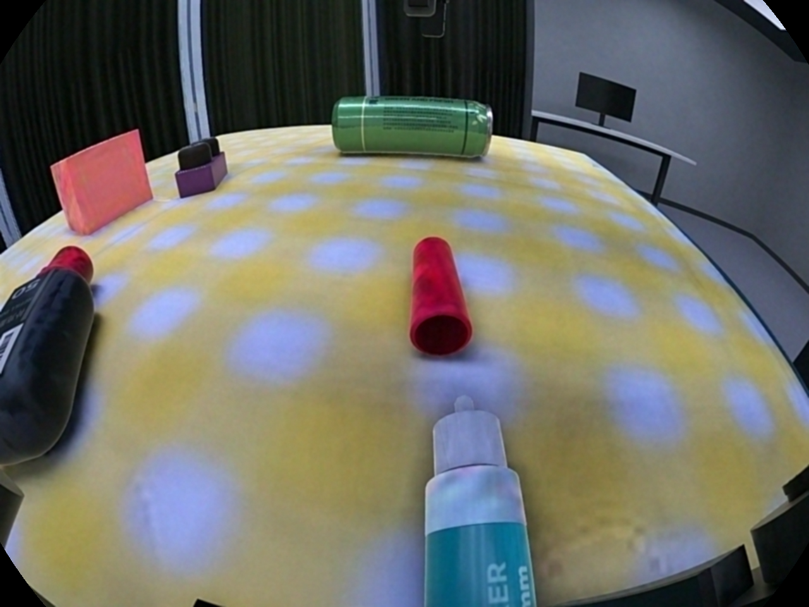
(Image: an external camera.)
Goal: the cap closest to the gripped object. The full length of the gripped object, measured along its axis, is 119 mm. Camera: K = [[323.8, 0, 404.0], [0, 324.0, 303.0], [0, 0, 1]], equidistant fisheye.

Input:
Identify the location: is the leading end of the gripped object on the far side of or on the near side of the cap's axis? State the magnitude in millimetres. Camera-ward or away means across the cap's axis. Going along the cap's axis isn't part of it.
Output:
near side, 4.3 mm
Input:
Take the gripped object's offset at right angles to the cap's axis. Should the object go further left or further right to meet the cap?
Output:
left
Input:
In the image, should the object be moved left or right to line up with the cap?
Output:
Left
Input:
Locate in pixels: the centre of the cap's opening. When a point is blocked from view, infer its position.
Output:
[441, 335]
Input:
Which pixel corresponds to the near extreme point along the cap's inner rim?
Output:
[438, 315]
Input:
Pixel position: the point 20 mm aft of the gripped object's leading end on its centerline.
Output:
[473, 492]
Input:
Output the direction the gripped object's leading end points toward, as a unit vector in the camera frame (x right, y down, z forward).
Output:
[0.02, -0.61, 0.79]
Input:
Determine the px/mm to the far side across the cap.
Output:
2.8
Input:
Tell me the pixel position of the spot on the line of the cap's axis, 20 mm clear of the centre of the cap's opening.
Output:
[448, 399]
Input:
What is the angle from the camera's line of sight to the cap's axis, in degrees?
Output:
44 deg
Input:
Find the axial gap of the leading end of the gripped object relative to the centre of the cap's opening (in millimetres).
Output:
22.9 mm
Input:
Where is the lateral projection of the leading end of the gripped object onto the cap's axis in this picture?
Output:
[449, 410]
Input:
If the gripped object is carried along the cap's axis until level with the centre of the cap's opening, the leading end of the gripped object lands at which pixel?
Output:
[452, 321]
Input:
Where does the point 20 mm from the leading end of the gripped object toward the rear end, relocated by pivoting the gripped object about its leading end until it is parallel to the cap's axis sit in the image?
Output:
[474, 492]
